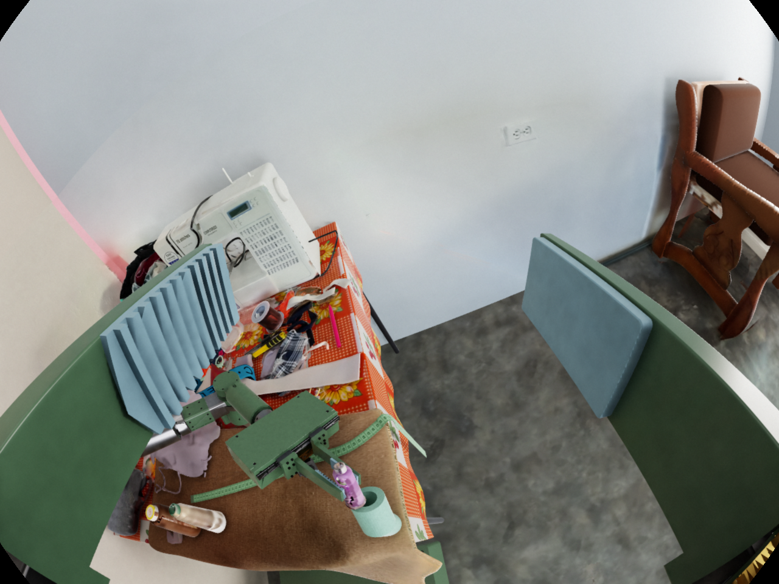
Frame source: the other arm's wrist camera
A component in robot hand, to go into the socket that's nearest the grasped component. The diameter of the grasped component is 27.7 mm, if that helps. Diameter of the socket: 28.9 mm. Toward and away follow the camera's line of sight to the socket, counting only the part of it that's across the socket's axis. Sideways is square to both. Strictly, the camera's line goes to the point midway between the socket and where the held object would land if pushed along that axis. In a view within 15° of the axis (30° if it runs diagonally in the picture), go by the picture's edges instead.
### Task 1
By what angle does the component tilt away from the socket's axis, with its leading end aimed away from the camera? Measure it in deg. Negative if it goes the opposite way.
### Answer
+2

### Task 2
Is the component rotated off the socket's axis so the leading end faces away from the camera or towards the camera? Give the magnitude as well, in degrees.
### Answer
2° away
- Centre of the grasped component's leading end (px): (356, 502)
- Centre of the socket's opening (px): (366, 498)
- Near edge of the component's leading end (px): (359, 508)
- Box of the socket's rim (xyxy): [355, 491, 377, 506]
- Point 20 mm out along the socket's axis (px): (361, 488)
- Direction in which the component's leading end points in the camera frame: [0.22, 0.96, 0.19]
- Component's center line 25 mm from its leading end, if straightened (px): (349, 489)
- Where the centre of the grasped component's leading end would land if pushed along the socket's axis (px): (356, 502)
